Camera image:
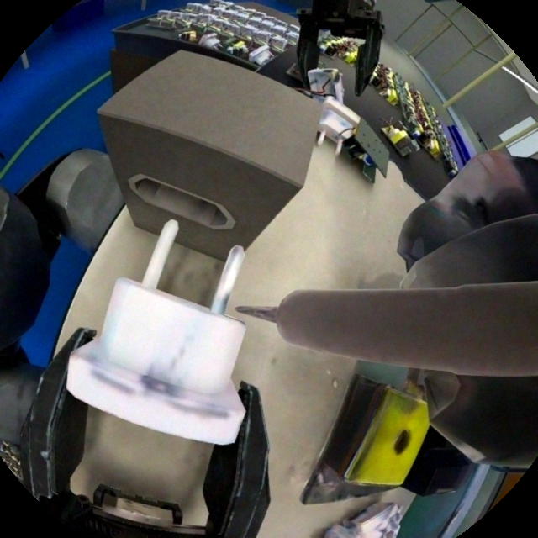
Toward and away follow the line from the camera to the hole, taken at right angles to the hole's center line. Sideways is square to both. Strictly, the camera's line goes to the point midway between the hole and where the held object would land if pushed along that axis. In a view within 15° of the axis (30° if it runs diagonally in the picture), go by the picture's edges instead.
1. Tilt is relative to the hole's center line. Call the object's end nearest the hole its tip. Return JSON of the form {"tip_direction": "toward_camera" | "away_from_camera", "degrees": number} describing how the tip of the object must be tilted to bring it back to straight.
{"tip_direction": "away_from_camera", "degrees": 9}

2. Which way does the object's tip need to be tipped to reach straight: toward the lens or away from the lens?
Away from the lens, by 9°.

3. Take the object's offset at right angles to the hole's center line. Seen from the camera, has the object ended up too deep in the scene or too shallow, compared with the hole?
Too shallow

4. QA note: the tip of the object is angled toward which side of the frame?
Left

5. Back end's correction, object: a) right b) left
b

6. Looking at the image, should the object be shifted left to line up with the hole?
Yes

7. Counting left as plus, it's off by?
-11.7 mm
